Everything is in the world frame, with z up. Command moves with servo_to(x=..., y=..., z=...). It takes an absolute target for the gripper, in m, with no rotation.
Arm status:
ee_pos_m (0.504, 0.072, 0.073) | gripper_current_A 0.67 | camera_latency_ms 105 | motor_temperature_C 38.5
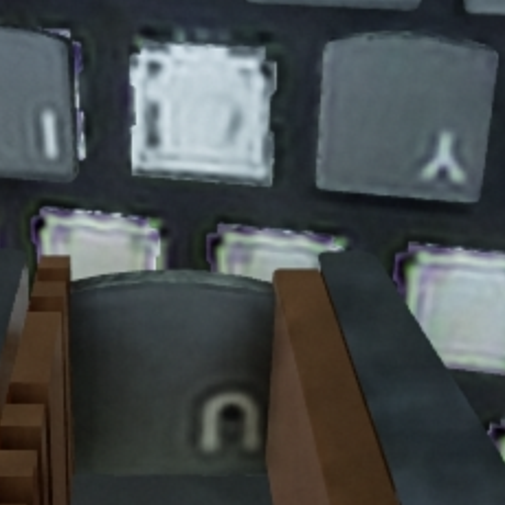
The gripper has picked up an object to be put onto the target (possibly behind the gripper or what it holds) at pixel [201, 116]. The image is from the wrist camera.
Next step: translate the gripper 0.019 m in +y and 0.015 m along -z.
servo_to(x=0.504, y=0.091, z=0.058)
